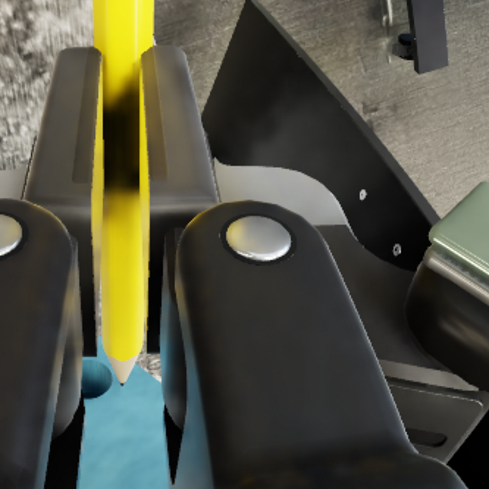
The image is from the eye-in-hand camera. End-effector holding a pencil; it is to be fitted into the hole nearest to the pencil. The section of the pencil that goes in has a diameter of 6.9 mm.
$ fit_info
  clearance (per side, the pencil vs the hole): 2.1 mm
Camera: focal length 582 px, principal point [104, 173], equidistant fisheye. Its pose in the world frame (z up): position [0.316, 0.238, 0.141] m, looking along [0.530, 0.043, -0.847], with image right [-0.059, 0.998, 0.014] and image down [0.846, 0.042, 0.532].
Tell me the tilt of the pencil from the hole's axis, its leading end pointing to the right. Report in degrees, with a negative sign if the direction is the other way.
-1
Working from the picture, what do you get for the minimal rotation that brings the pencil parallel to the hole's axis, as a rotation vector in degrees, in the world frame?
[0, -1, 1]
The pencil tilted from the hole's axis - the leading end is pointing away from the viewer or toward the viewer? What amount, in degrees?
1 degree away
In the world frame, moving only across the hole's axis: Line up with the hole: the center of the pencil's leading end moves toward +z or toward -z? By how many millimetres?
3 mm -z
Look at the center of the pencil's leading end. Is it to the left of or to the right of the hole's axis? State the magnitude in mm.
8 mm right
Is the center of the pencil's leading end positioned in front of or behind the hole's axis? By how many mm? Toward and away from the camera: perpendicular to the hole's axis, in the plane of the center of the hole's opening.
3 mm in front
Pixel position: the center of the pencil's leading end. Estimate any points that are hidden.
[122, 386]
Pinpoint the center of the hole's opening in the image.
[87, 379]
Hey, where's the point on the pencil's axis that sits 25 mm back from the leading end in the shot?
[122, 307]
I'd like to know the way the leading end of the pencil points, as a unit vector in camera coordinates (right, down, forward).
[0.02, 0.83, 0.55]
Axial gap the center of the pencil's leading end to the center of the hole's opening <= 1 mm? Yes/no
yes
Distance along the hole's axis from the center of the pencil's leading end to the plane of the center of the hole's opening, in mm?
0 mm
